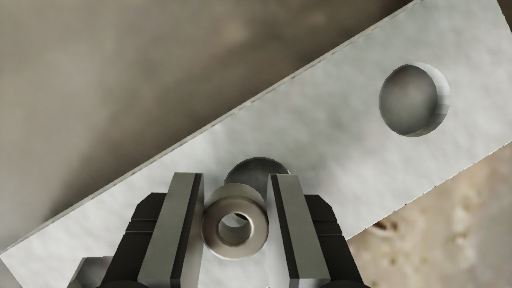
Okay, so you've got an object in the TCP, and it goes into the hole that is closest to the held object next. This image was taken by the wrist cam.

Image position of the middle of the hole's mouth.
[259, 193]
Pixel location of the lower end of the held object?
[235, 212]
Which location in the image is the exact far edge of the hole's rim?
[265, 229]
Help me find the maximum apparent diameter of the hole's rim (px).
75 px
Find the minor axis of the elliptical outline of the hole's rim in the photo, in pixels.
72 px
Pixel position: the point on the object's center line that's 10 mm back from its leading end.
[234, 228]
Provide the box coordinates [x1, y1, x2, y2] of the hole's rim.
[221, 157, 295, 229]
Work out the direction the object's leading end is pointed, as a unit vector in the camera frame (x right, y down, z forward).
[-0.05, -0.21, 0.98]
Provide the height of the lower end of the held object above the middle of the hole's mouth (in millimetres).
2.1 mm
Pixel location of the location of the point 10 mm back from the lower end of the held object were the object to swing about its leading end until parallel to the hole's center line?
[235, 225]
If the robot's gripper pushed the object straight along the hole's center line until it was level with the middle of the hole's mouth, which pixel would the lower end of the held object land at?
[234, 210]
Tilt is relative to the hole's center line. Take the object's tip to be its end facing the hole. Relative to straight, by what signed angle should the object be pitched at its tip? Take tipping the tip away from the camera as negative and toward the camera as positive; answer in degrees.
-4°
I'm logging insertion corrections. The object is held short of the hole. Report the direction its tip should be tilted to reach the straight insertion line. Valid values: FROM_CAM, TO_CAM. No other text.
FROM_CAM
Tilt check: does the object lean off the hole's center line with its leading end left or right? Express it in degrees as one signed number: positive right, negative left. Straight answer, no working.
2
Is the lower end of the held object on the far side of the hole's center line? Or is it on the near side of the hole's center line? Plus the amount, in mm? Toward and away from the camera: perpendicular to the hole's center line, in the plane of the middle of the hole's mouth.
far side, 3.3 mm
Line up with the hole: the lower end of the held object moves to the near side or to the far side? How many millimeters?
near side, 3.3 mm
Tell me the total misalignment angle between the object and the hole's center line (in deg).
5°
